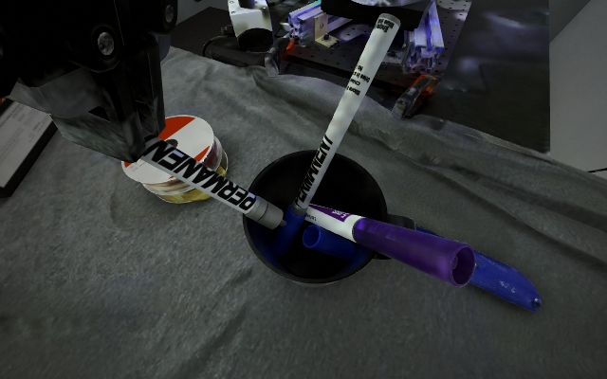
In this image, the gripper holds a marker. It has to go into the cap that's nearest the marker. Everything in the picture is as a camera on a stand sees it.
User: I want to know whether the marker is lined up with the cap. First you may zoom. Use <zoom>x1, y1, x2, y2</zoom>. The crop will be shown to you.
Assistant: <zoom>180, 130, 340, 290</zoom>
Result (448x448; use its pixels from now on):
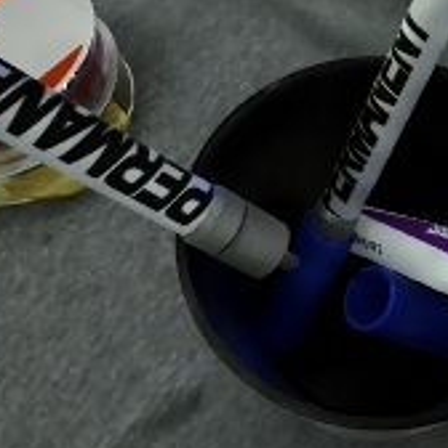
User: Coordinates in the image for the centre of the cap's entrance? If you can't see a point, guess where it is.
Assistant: (367,297)
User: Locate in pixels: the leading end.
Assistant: (295,265)
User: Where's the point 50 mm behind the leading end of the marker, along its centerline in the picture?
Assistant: (83,145)
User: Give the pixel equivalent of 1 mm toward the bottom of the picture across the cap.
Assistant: 4.1
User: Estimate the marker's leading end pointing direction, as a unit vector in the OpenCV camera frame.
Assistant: [0.68, 0.51, 0.53]
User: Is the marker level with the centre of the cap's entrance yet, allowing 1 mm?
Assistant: No
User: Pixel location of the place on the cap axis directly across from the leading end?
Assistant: (290,266)
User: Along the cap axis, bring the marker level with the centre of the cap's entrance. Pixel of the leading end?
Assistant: (372,296)
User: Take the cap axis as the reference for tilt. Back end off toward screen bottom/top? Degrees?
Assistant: Toward screen top, 6°
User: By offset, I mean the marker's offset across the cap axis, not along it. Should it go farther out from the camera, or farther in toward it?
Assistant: Farther out from the camera, 1 mm.
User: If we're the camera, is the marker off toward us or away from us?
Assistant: toward us
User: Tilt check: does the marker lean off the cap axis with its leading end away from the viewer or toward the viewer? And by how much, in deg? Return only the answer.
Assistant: Toward, 4°
